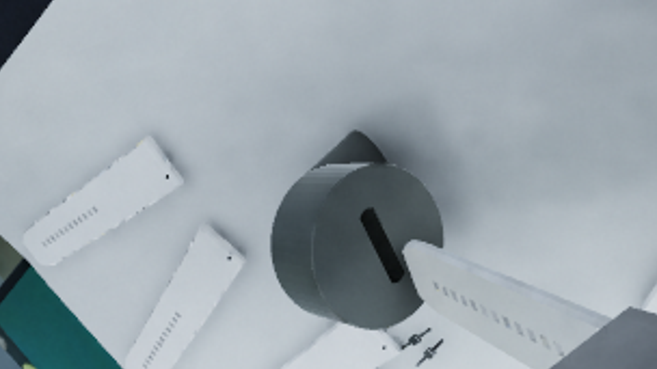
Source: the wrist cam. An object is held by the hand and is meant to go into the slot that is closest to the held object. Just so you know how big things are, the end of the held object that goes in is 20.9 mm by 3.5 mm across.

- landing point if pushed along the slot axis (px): (407, 267)
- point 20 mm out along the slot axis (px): (431, 252)

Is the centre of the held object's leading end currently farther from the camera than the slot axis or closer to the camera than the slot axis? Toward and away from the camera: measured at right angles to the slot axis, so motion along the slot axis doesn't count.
farther
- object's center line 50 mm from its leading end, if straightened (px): (557, 292)
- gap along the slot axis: 2 mm

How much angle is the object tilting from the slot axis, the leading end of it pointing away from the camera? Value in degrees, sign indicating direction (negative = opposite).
11

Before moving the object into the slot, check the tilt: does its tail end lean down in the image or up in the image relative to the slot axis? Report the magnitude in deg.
down, 8°
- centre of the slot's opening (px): (382, 245)
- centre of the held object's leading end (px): (412, 268)
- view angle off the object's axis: 30°

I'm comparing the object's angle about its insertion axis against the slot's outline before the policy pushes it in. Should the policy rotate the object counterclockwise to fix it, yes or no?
Yes.

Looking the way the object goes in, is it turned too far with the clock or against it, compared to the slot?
With it
